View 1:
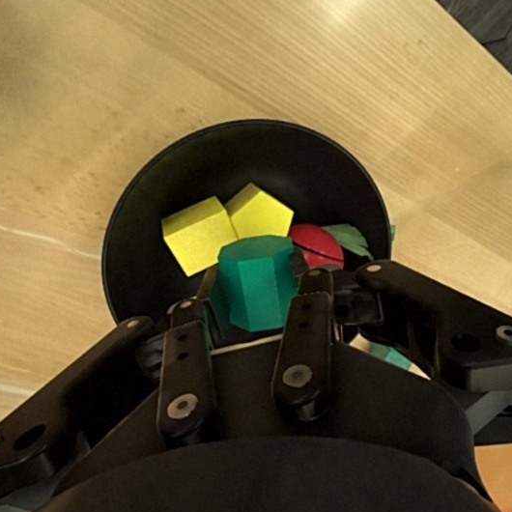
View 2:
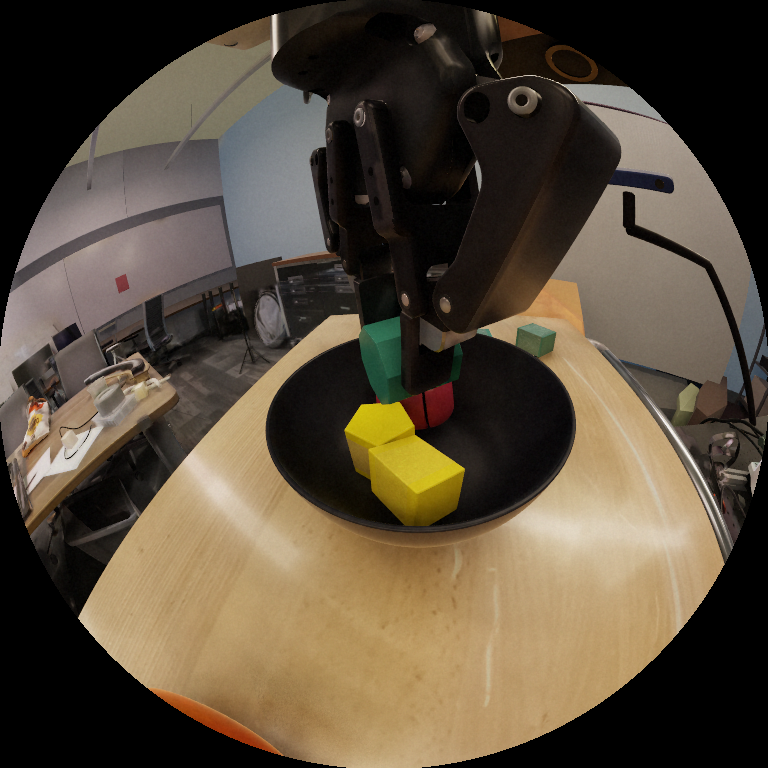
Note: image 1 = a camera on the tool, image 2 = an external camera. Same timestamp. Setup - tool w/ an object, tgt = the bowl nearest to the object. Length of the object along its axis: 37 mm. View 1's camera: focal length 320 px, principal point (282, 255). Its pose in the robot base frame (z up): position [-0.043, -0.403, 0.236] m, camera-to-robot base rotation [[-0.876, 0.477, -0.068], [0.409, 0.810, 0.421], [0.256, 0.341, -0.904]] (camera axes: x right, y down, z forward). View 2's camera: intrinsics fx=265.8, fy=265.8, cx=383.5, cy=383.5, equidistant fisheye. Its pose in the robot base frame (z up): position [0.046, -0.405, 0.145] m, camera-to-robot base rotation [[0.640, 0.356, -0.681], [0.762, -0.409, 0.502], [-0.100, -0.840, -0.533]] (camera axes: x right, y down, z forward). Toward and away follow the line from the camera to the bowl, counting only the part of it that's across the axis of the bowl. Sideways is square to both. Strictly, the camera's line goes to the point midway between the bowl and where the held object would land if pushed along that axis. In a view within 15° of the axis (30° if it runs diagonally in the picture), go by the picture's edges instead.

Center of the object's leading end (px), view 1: (261, 266)
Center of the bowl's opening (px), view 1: (262, 274)
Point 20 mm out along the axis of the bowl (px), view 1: (269, 289)
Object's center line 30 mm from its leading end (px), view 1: (261, 289)
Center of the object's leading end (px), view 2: (408, 383)
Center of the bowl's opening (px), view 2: (419, 386)
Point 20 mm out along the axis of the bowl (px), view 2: (418, 353)
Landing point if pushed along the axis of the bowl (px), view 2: (408, 390)
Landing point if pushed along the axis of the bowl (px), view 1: (259, 263)
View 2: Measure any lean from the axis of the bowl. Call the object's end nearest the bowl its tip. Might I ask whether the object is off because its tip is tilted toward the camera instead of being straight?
No
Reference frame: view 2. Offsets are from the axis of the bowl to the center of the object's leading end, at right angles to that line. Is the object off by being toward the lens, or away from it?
Toward the lens, 3.8 mm.
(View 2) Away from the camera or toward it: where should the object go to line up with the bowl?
Away from it
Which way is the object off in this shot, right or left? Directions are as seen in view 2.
It's off to the left.
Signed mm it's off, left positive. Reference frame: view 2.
6.1 mm
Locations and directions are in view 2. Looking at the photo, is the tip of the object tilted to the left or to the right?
To the left.
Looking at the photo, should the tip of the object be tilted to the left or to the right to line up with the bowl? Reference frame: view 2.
To the right.
